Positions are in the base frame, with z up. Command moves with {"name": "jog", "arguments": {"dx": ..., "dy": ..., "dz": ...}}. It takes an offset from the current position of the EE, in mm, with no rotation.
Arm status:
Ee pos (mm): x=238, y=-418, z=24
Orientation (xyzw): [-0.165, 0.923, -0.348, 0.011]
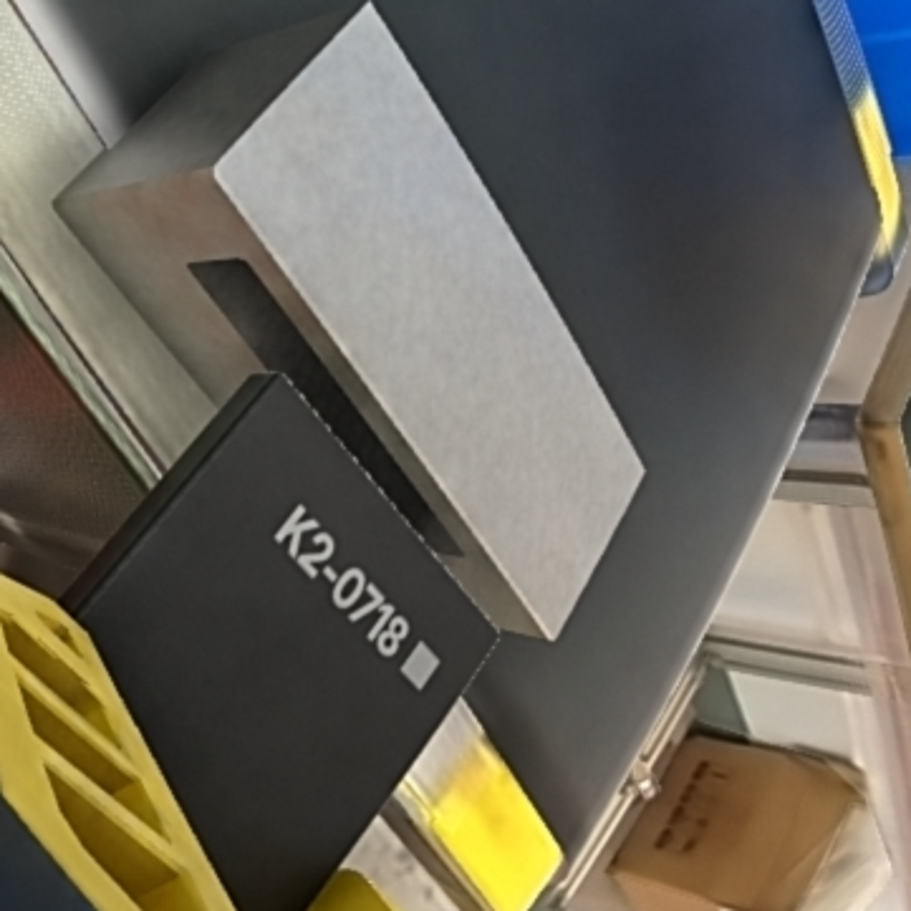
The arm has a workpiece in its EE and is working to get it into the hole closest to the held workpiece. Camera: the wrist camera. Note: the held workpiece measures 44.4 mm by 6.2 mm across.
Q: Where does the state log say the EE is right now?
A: x=238, y=-418, z=24
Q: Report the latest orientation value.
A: [-0.165, 0.923, -0.348, 0.011]
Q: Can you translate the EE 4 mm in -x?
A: {"name": "jog", "arguments": {"dx": -4, "dy": 0, "dz": 0}}
